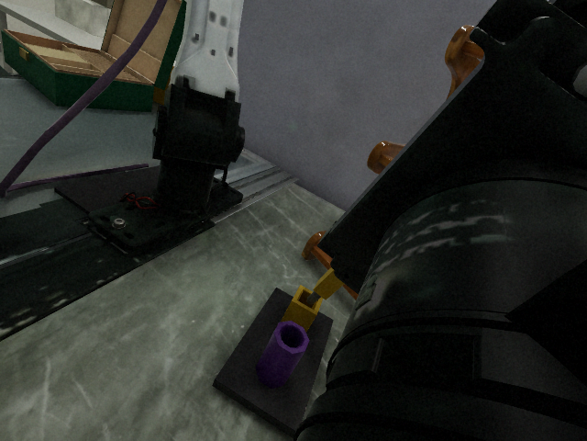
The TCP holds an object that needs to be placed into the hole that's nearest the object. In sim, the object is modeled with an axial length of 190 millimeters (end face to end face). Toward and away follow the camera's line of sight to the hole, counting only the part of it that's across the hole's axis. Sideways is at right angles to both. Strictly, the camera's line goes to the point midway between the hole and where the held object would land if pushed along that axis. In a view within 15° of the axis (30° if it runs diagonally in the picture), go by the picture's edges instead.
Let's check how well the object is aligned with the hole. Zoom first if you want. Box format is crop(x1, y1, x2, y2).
crop(250, 270, 350, 370)
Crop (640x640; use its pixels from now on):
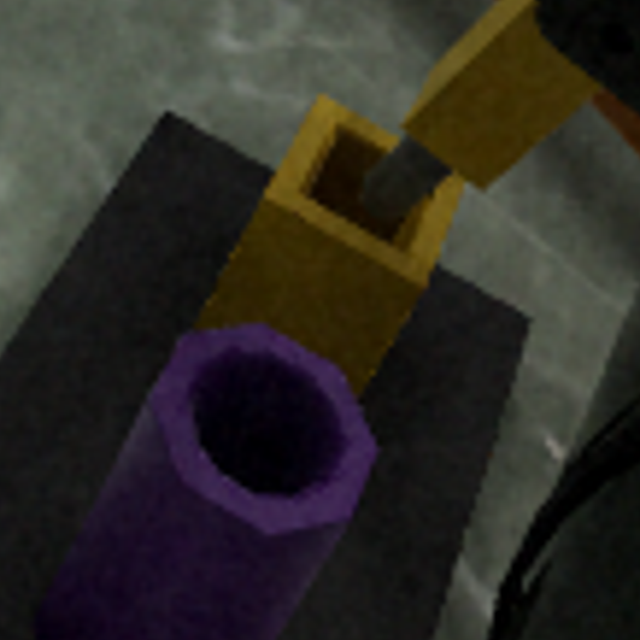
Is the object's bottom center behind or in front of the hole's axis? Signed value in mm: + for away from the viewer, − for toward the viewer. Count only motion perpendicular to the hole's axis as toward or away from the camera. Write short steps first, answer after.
Bottom at (377, 202), hole at (369, 185)
Gap along the axis ≈ 2.3 mm
Pushed straight in, it lands at (371, 212)
Its miss has a component of 22.5 px toward the viewer
Scale that way ≈ 4.63 px/mm
Offset = 22.5 / 4.63 = 4.9 mm
Answer: -4.9
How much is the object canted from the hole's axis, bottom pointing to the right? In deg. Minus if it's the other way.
-12
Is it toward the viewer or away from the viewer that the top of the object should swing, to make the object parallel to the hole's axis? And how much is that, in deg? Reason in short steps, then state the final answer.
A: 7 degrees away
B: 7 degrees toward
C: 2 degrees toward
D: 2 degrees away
If it were straight, the object would be seen about 49° from end-on
It's seen about 42° from end-on
Its top leans 49 - 42 = 7° toward the viewer, so its bottom points away from the viewer
Answer: A
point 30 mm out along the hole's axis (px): (450, 40)
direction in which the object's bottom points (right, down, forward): [-0.46, 0.64, 0.61]
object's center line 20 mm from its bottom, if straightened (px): (431, 106)
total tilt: 14 degrees
